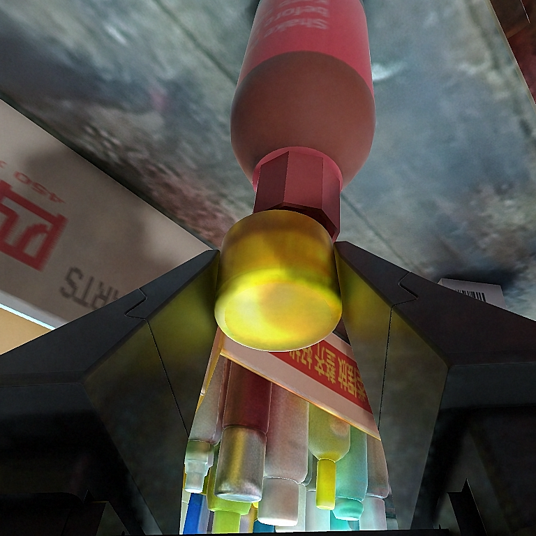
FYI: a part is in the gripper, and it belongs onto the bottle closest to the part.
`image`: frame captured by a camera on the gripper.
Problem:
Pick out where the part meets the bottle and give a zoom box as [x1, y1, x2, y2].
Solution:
[170, 160, 390, 380]
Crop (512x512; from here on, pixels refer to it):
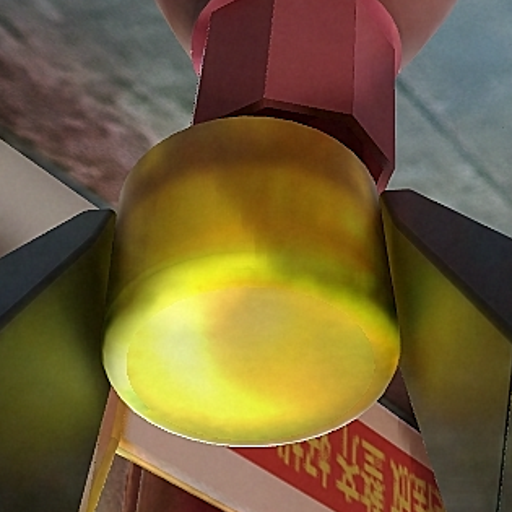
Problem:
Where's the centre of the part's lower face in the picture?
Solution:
(248, 210)
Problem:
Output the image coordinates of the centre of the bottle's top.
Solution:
(285, 176)
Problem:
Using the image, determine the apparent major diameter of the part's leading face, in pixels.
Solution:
252 px
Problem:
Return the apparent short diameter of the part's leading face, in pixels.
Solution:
185 px
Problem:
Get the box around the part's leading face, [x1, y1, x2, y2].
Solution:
[123, 109, 375, 294]
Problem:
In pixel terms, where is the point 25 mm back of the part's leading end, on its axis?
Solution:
(250, 360)
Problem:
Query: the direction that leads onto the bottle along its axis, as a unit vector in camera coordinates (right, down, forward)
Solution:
[0.10, -0.79, 0.60]
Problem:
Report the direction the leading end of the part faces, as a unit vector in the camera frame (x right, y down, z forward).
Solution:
[0.01, -0.71, 0.70]
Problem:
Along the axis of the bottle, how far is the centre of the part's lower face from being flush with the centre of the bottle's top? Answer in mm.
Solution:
5 mm
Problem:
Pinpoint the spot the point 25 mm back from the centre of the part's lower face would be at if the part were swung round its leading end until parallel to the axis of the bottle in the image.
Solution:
(230, 375)
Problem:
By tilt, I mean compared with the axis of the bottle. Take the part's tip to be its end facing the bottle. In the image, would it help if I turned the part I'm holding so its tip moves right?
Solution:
Yes
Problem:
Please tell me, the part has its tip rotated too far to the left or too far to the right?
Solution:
Too far to the left.
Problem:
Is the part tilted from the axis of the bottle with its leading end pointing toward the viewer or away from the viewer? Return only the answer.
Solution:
Away
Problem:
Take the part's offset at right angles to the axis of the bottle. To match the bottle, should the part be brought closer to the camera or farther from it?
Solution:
Closer
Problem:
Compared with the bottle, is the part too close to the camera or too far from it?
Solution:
Too far
